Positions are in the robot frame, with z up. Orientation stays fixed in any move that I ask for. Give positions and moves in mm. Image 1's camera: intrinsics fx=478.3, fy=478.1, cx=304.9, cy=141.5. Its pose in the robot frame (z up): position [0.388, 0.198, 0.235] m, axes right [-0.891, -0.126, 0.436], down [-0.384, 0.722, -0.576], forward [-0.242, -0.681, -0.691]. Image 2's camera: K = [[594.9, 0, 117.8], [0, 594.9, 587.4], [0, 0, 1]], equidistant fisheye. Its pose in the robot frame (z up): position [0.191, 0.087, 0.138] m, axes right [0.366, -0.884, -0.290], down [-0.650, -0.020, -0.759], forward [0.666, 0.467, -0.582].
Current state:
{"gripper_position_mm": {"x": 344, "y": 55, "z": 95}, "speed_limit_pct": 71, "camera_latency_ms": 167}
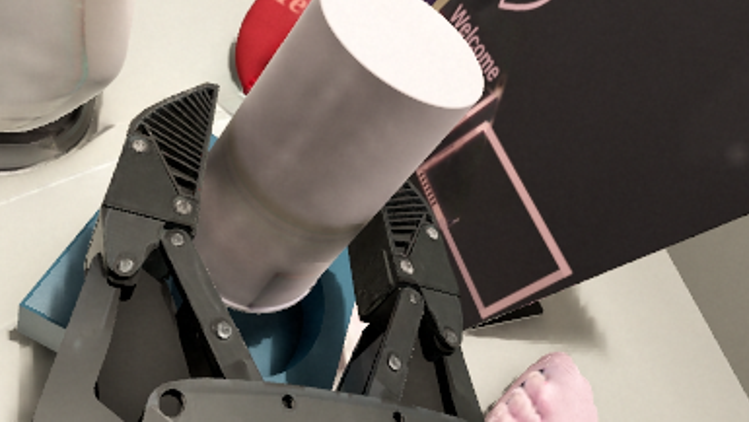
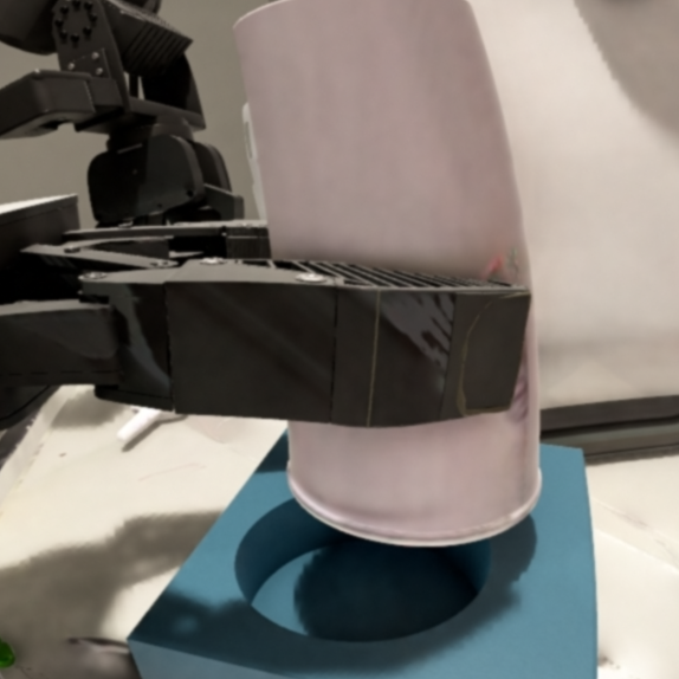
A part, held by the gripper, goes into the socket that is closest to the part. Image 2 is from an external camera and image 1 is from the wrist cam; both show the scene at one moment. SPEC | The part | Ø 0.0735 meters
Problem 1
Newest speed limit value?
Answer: 71%
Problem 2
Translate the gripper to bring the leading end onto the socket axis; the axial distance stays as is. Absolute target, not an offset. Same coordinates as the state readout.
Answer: {"x": 332, "y": 71, "z": 95}
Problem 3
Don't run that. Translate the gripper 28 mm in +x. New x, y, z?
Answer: {"x": 372, "y": 55, "z": 95}
